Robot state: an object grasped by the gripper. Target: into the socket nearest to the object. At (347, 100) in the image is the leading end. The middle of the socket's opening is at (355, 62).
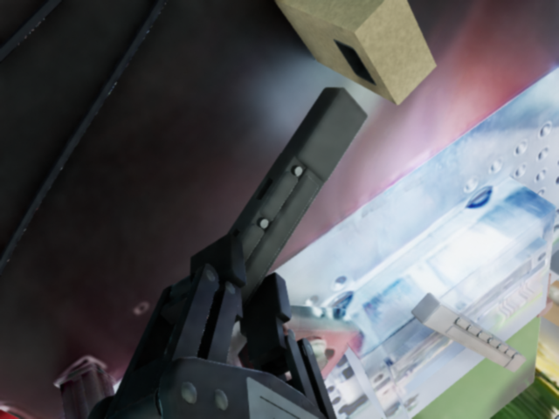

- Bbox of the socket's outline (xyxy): [334, 40, 375, 83]
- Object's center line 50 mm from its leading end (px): (279, 205)
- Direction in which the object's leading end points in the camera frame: [0.54, -0.83, 0.14]
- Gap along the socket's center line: 11.4 mm
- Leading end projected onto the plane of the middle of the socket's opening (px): (367, 79)
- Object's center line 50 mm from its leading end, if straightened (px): (259, 192)
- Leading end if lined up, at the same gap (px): (334, 84)
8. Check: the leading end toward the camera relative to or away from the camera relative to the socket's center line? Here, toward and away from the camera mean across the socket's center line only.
Away
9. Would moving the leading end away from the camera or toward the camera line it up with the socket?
Toward
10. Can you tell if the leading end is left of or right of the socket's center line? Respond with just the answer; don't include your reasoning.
Right
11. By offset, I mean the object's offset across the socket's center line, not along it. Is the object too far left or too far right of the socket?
right
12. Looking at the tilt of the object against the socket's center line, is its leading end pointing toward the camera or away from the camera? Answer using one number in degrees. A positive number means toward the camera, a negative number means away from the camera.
-13
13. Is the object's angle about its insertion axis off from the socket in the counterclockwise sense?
Yes.
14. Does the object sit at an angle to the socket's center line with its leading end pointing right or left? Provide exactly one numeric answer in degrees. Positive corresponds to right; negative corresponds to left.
-10
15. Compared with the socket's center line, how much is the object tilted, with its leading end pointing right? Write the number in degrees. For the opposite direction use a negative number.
-10
